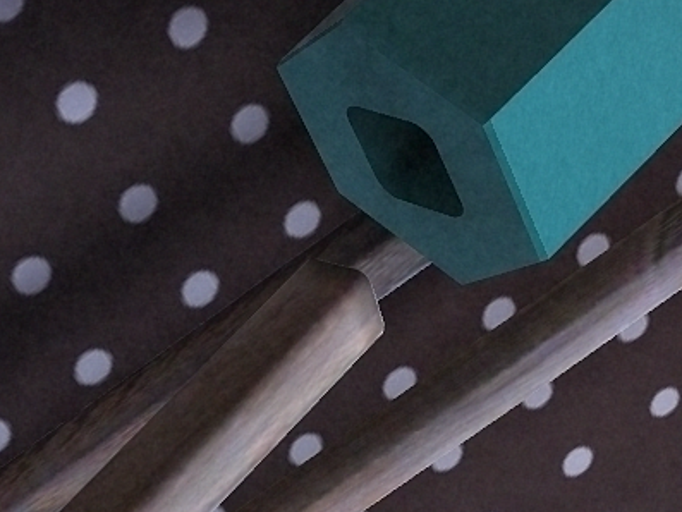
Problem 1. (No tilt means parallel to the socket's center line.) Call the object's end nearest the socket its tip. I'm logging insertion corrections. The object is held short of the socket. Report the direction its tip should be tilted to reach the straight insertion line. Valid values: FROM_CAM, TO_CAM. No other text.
TO_CAM
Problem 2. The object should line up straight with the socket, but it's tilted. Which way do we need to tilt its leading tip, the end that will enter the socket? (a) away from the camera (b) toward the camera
b
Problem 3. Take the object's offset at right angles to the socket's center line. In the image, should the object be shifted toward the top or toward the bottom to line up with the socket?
Toward the top
